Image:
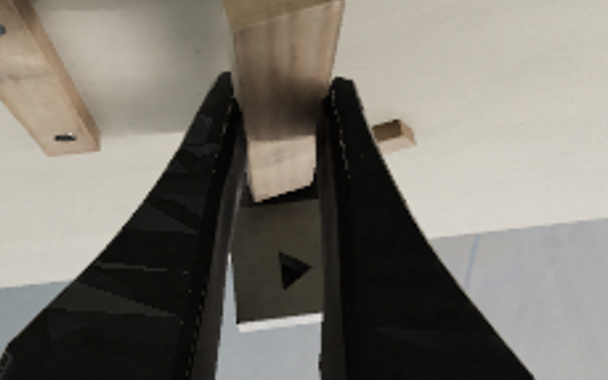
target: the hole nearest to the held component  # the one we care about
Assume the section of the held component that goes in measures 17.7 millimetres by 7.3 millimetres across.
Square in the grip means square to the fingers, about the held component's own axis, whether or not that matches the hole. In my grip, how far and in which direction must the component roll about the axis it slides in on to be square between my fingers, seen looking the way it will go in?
22° clockwise
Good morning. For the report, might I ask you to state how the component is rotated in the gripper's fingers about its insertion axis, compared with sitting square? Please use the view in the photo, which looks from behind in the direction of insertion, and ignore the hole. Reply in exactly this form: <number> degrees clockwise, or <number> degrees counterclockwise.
22 degrees counterclockwise
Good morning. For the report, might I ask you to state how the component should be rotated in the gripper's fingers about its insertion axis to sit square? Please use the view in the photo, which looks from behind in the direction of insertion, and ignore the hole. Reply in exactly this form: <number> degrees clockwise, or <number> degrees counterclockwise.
22 degrees clockwise
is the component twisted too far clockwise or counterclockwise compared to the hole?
counterclockwise
